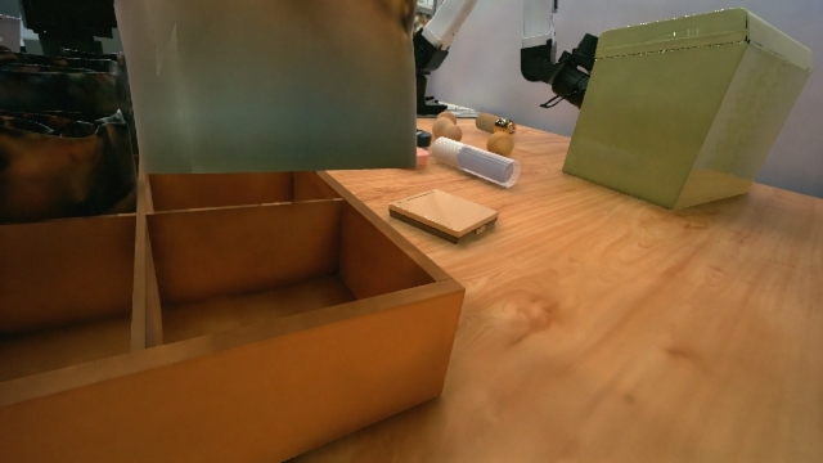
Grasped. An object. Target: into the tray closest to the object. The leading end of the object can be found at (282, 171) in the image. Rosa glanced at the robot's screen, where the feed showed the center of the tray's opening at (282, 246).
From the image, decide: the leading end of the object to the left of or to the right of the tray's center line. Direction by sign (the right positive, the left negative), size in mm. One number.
0.4
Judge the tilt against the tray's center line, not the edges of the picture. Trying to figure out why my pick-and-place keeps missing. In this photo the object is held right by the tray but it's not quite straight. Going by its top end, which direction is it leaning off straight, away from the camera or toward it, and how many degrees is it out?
Away from the camera, 16°
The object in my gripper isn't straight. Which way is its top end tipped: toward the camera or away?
Away from the camera.
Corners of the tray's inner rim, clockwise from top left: (144, 213), (344, 198), (438, 283), (143, 351)
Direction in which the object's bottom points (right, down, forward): [0.01, 0.98, 0.18]
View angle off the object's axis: 89 degrees
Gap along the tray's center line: 28.0 mm
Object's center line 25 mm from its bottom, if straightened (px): (282, 91)
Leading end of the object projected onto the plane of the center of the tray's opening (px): (283, 246)
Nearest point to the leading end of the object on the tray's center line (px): (281, 171)
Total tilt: 16 degrees
